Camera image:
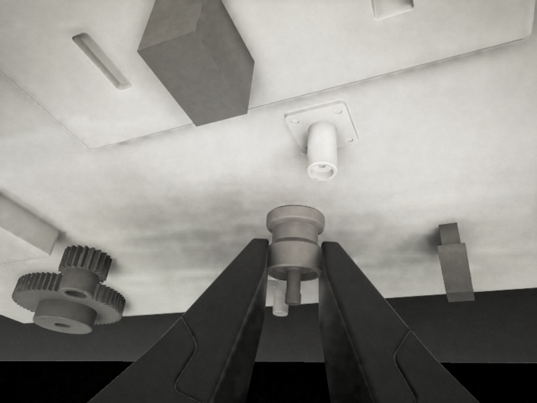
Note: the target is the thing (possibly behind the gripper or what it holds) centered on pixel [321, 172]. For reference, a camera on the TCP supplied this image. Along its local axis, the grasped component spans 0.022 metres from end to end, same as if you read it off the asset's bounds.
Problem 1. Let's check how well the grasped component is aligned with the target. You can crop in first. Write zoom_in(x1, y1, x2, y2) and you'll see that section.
zoom_in(210, 120, 420, 330)
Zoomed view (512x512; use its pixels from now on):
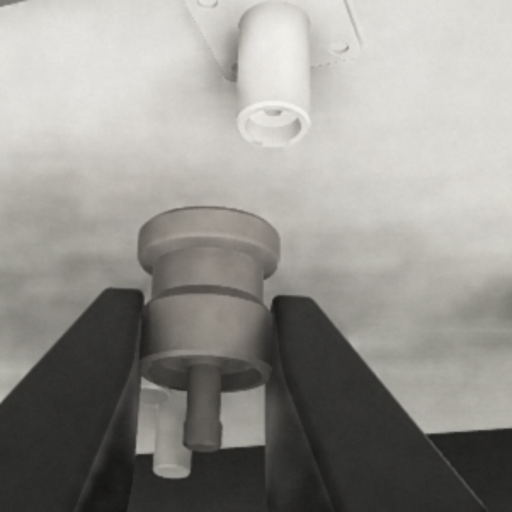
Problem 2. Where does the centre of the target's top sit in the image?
(272, 126)
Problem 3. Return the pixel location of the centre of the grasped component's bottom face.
(209, 234)
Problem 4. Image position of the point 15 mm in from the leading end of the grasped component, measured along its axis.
(204, 374)
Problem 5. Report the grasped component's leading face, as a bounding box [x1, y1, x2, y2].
[138, 204, 280, 262]
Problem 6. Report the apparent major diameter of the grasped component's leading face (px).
142 px
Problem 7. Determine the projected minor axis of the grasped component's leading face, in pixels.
58 px
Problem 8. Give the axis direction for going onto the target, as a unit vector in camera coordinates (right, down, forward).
[0.08, -0.84, 0.54]
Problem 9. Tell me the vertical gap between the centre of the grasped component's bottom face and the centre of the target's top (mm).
14.4 mm
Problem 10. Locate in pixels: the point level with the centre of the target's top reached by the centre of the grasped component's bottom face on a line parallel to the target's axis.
(214, 124)
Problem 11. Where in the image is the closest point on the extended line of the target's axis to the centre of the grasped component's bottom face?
(271, 238)
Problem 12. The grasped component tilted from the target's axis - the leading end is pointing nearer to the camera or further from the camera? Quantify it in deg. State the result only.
nearer, 7 deg
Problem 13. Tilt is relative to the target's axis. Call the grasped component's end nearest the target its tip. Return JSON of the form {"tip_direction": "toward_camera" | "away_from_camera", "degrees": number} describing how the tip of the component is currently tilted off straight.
{"tip_direction": "toward_camera", "degrees": 7}
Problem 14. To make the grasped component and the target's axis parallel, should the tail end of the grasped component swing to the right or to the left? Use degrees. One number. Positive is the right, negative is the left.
-1
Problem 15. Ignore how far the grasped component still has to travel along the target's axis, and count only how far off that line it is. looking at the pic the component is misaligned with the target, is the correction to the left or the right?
to the right
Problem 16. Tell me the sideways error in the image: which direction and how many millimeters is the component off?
Left, 6.5 mm
